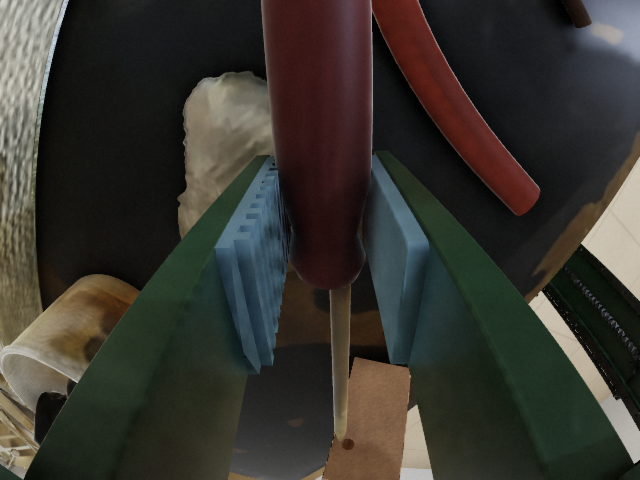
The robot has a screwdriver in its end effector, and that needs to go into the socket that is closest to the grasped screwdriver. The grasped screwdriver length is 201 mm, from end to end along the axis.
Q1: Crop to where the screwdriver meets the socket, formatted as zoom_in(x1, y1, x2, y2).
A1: zoom_in(290, 380, 390, 480)
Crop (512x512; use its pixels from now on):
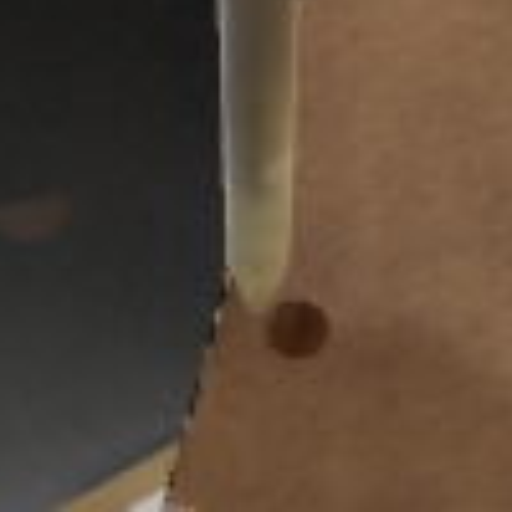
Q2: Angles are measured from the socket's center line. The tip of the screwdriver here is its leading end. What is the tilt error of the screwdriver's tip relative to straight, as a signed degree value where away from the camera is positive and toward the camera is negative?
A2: +6°
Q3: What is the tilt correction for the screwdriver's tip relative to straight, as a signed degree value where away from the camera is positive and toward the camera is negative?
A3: -6°
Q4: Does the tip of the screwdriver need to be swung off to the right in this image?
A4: No.
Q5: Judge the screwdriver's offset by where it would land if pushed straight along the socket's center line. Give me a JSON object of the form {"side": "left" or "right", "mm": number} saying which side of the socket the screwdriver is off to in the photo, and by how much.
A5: {"side": "left", "mm": 5}
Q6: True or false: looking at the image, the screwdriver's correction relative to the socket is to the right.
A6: True
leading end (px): (257, 304)
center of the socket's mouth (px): (296, 328)
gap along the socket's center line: 5 mm
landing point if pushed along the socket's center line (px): (250, 325)
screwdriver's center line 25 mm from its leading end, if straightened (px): (294, 191)
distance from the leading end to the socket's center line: 5 mm
